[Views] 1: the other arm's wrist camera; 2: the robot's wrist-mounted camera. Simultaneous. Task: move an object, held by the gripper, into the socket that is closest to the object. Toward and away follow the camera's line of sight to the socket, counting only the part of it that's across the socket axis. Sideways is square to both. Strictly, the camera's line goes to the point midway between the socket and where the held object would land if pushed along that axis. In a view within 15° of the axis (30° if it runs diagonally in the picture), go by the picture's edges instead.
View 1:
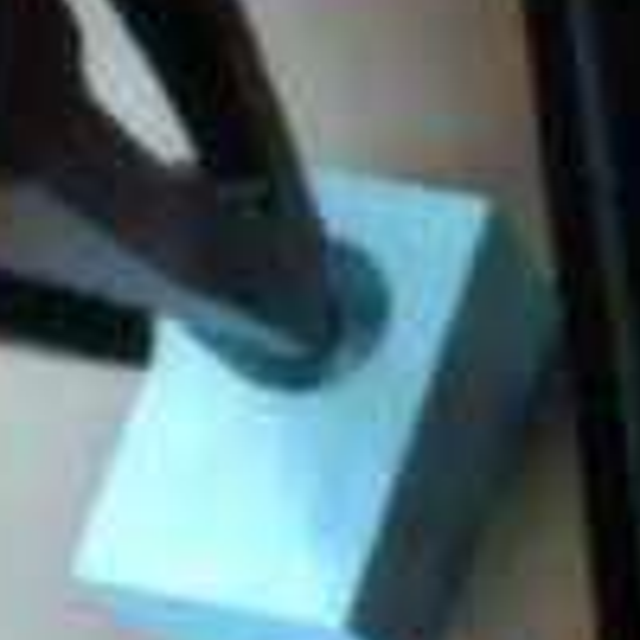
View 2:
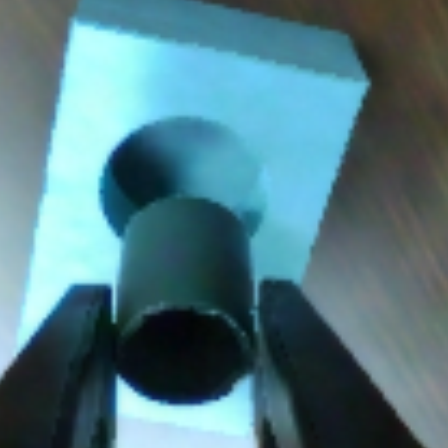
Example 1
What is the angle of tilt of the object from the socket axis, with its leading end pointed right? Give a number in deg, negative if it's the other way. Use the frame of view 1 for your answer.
4
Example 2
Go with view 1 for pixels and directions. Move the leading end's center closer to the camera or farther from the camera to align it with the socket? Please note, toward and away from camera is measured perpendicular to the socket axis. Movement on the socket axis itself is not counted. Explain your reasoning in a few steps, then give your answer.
View 1: leading end at (282, 327), socket at (305, 313)
View 2: leading end at (186, 246), socket at (184, 194)
Let g be the gap along the axis, d the offset away from view 1's camera, and s the offset to the right in view 1
s ≈ -3.1 mm
In view 1 it looks 0.3 mm out along the axis: 0.73 g + 0.68 d + 0.01 s = 0.3
In view 2 it looks 6.4 mm out along the axis: 0.49 g - 0.64 d - 0.6 s = 6.4
Solving: g = 4.1 mm, d = -3.9 mm
=> farther
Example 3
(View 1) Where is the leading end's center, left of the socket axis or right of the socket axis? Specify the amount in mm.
left, 3.1 mm
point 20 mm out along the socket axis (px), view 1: (200, 188)
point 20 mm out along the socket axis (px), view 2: (181, 286)
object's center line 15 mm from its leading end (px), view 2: (184, 329)
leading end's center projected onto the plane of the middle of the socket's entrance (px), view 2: (187, 228)
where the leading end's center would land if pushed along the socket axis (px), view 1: (303, 350)
